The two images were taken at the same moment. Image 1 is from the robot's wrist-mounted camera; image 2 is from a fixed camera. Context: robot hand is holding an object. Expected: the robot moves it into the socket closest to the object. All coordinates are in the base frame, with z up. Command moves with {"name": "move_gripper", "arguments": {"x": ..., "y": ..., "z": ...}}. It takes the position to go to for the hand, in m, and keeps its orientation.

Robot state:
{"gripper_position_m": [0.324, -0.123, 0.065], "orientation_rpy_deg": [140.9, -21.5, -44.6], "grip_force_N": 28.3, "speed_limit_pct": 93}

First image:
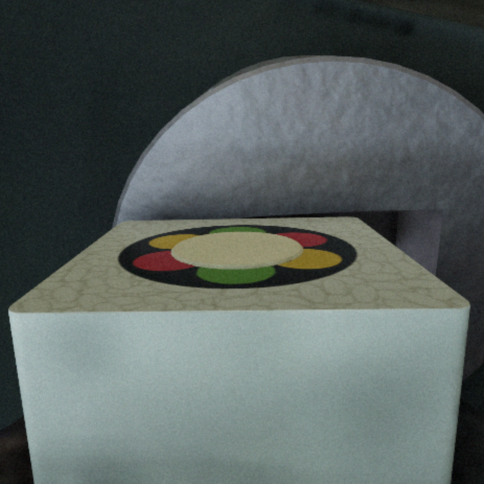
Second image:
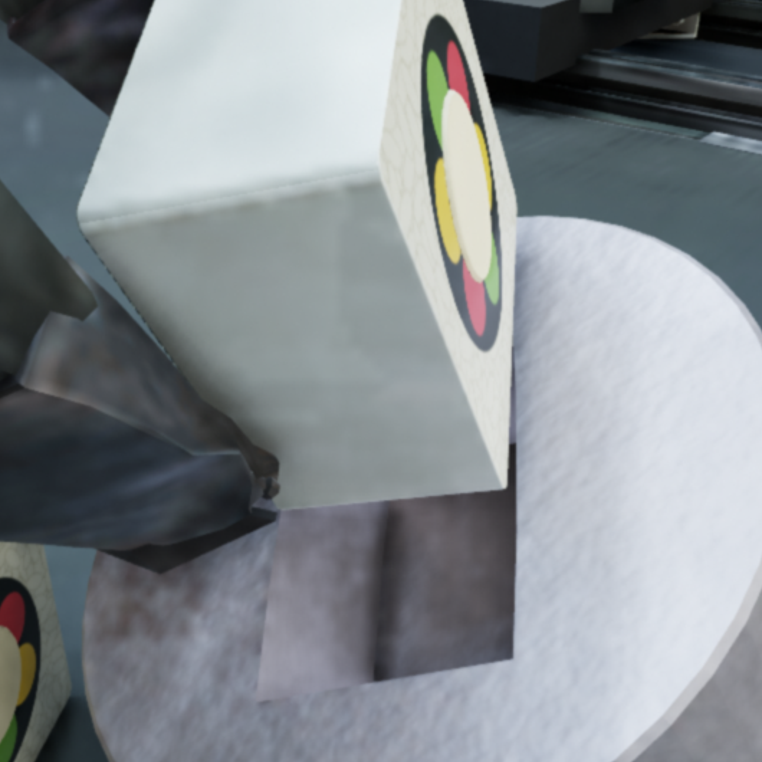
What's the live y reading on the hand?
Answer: -0.123 m
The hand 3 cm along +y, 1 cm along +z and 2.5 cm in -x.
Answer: {"name": "move_gripper", "arguments": {"x": 0.299, "y": -0.093, "z": 0.075}}
